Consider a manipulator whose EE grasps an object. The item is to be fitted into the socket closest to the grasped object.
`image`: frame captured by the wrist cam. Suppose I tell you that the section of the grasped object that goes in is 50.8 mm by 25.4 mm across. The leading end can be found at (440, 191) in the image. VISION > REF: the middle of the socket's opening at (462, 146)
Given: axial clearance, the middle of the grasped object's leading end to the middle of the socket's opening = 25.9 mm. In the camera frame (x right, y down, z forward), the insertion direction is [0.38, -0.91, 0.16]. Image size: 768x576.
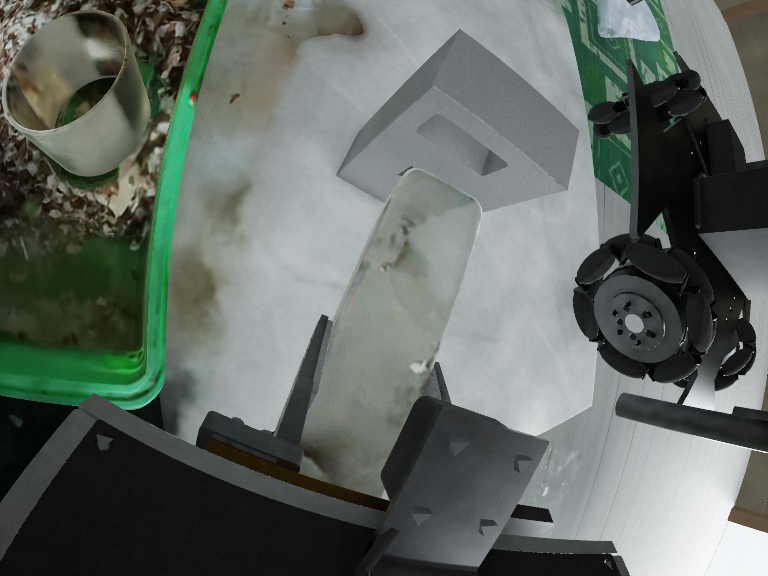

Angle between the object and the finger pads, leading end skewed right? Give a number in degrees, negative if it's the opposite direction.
0.8

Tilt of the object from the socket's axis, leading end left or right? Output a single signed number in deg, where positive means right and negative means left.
-0.9

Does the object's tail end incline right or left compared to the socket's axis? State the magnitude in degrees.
right, 0.9°

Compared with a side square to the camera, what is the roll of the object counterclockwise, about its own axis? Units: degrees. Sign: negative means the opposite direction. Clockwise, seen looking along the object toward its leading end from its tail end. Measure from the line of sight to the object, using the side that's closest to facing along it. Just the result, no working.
-14.0

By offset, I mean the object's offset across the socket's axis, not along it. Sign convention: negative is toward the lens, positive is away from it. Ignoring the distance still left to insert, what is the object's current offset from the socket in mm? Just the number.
12.5

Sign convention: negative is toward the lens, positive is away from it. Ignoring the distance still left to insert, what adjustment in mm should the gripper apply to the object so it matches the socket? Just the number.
-12.5

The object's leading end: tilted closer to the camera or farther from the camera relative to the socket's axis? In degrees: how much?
farther, 7.1°

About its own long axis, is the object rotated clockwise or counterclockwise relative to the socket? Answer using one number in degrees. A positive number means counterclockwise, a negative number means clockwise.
10.1

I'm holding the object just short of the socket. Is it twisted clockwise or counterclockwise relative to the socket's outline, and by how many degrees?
Counterclockwise, 10.1 degrees.

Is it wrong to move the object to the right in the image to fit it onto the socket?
No

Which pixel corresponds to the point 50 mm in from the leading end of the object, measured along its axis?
(411, 268)

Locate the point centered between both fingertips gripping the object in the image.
(377, 350)

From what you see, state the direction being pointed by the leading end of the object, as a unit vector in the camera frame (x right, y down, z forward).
[0.36, -0.89, 0.28]

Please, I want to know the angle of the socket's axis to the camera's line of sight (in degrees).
56.4°

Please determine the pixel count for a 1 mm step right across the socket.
1.8

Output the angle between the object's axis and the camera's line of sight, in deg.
56.8°

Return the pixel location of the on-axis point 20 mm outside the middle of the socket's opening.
(451, 175)

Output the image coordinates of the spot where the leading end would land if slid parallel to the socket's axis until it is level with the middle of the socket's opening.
(454, 156)
